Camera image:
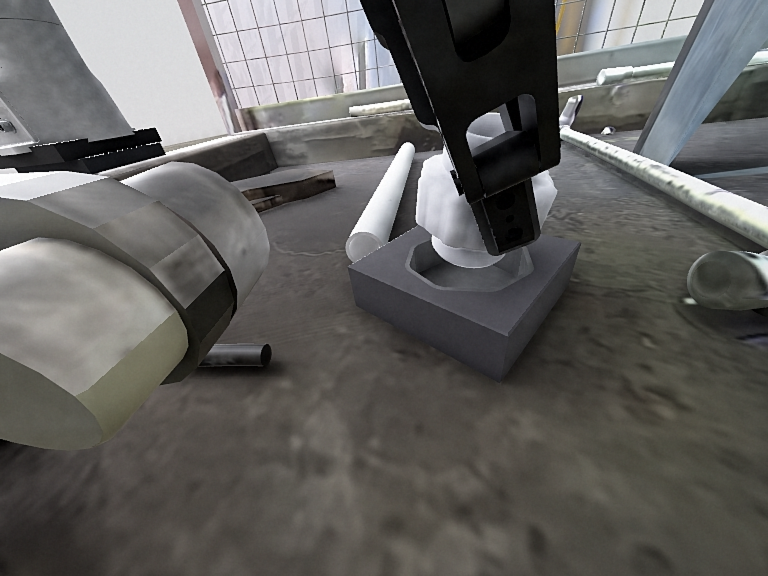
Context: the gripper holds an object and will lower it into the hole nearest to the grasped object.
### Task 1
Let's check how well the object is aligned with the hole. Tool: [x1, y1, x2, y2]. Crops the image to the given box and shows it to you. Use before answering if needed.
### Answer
[350, 70, 640, 360]
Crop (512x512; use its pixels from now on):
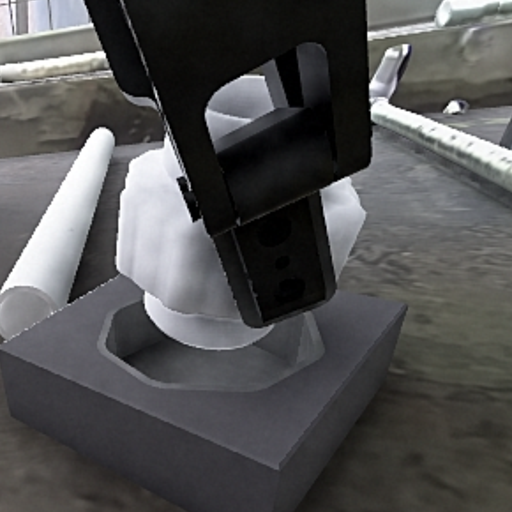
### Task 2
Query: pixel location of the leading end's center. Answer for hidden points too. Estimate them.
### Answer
(207, 311)
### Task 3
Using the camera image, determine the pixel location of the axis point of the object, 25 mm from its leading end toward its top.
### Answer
(223, 244)
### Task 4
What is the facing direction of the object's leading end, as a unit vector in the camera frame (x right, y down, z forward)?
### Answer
[0.01, 0.70, 0.72]
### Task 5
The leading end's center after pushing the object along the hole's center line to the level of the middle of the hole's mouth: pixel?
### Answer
(206, 326)
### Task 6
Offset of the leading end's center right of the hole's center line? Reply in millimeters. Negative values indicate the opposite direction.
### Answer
0.6
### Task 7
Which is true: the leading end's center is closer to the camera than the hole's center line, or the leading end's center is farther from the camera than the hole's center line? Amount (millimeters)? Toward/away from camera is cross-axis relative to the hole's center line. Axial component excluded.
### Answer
1.7 mm farther
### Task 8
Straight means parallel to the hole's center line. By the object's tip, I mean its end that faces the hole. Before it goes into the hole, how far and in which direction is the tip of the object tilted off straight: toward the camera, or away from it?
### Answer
9° away from the camera
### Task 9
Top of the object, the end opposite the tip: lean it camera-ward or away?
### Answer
Away
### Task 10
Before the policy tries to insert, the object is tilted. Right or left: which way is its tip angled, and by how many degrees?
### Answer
Left, 8 degrees
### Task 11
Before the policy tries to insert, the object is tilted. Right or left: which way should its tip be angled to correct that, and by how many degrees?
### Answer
Right, 8 degrees
